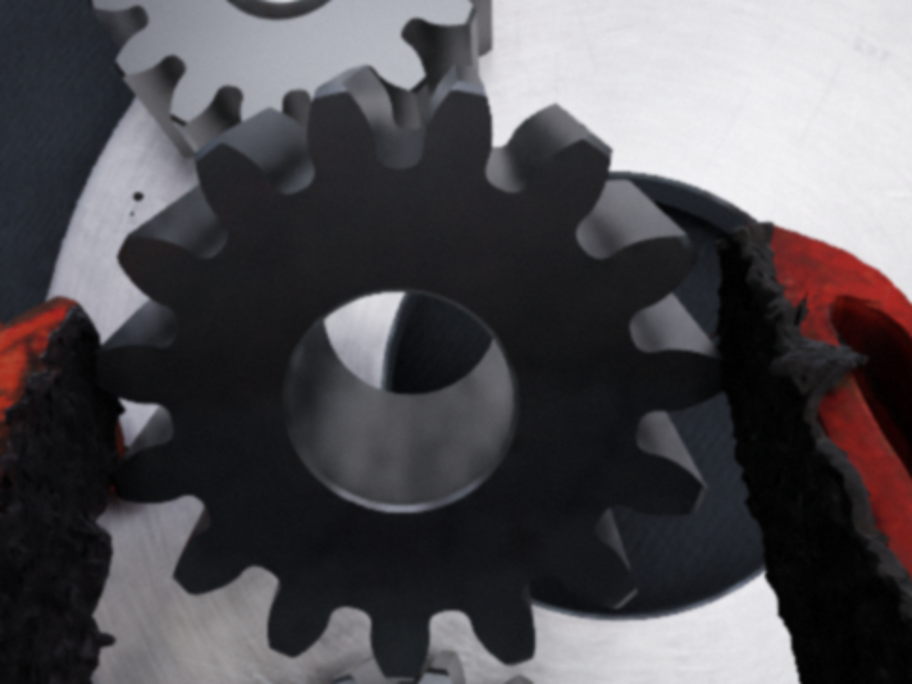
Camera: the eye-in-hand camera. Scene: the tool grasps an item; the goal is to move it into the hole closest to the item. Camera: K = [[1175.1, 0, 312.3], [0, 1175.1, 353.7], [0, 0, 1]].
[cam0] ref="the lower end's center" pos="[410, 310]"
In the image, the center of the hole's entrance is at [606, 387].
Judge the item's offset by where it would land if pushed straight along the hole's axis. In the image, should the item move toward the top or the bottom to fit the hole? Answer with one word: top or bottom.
bottom
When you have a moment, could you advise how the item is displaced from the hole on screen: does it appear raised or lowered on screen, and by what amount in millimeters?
Raised, 2 mm
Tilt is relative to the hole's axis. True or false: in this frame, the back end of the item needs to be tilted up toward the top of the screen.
True
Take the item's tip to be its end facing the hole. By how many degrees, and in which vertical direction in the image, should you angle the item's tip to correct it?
27° down
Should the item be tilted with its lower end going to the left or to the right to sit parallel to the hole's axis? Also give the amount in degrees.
Right, 2°
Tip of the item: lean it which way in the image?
Right
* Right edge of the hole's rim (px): [843, 382]
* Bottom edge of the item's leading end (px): [417, 534]
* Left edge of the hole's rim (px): [383, 392]
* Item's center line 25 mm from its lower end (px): [399, 402]
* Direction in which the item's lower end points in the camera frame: [0.11, -0.28, 0.95]
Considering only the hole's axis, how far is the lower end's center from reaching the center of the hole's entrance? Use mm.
Unclear when looking along the axis: probably 32 to 47 mm. A side view would settle it.
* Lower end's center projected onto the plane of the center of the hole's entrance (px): [432, 375]
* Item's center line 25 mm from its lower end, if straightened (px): [382, 230]
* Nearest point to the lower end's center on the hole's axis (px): [643, 325]
